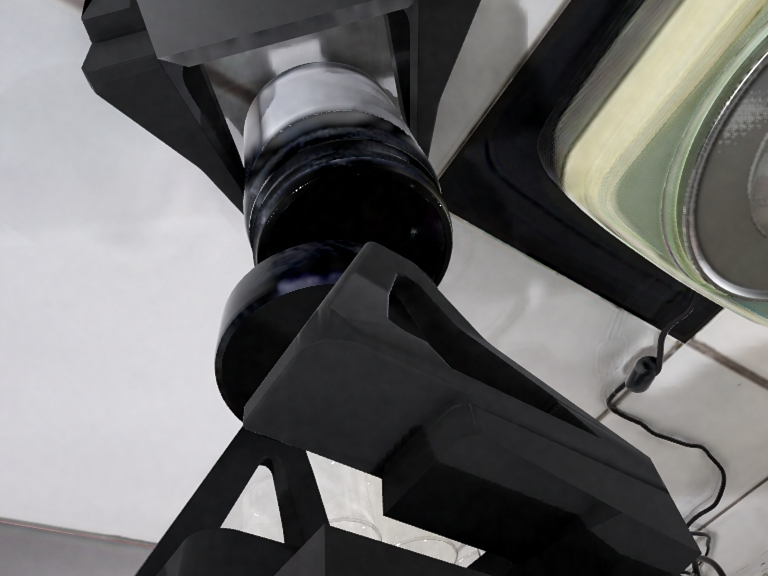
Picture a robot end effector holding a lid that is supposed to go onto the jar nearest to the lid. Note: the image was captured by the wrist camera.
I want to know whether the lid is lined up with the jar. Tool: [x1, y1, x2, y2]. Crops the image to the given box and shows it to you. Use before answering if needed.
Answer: [150, 10, 620, 480]
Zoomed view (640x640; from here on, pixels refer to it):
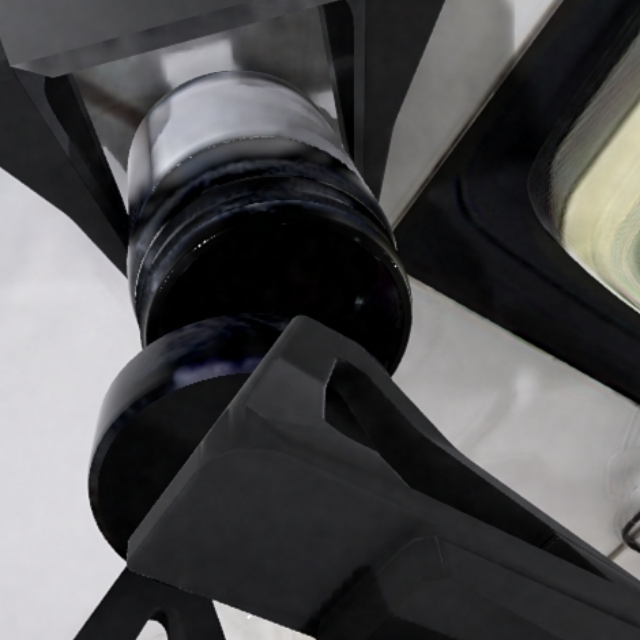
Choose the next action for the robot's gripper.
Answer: Tilt the lid's back end 5.6° right, pivoting on its leading end. Shift the lid 11 mm right and 16 mm toward the camera. Then guide it straight on.
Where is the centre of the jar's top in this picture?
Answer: [283, 338]
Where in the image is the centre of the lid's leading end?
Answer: [253, 442]
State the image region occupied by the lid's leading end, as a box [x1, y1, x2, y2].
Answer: [96, 312, 405, 547]
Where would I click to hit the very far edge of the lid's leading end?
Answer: [281, 545]
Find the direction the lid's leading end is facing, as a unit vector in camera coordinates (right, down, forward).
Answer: [-0.09, -0.58, 0.81]
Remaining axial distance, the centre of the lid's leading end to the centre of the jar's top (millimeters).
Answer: 12 mm
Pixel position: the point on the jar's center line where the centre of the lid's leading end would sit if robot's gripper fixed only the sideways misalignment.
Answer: [293, 371]
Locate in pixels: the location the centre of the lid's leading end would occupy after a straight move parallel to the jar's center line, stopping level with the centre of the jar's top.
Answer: [246, 407]
